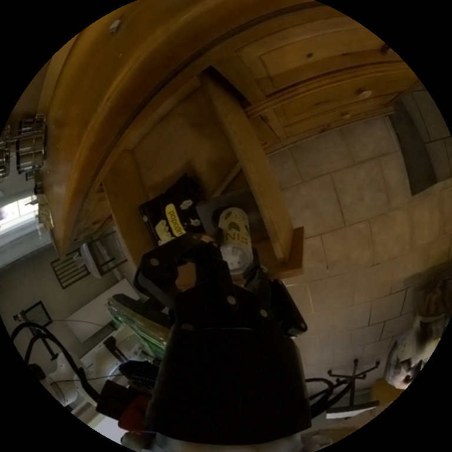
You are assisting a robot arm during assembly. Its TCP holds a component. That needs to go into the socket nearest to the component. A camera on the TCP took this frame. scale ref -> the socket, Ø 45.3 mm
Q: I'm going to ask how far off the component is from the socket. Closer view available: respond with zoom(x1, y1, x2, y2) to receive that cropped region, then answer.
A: zoom(190, 170, 300, 280)
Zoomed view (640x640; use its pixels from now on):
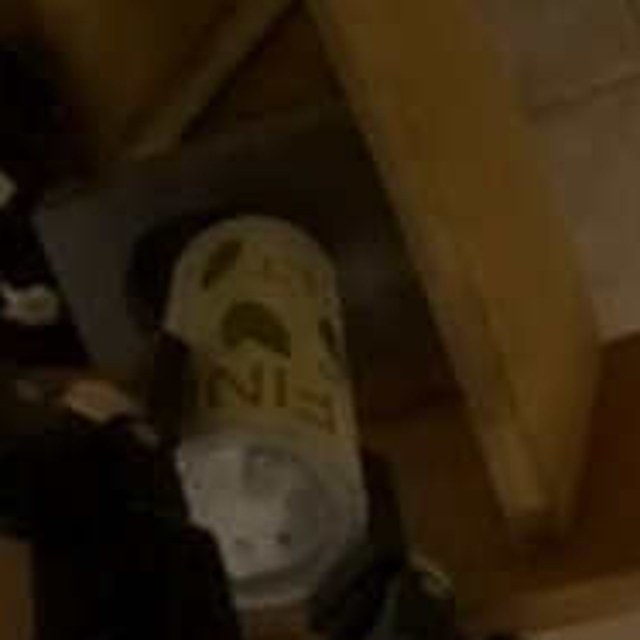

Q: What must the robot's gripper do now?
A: Tilt the component's rear end 2° nearer to the camera, pivoting on its leading end. Shift the component 12 mm to the left and 7 mm further from the camera. Then push it straight in.
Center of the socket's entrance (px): (208, 291)
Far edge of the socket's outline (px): (198, 366)
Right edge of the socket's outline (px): (293, 303)
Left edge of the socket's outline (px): (123, 278)
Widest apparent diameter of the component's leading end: 159 px
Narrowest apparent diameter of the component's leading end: 142 px
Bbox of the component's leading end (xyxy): [174, 214, 333, 356]
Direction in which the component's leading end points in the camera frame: [0.05, -0.48, 0.88]
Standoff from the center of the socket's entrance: 10 mm
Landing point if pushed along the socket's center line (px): (255, 273)
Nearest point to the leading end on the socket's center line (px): (205, 306)
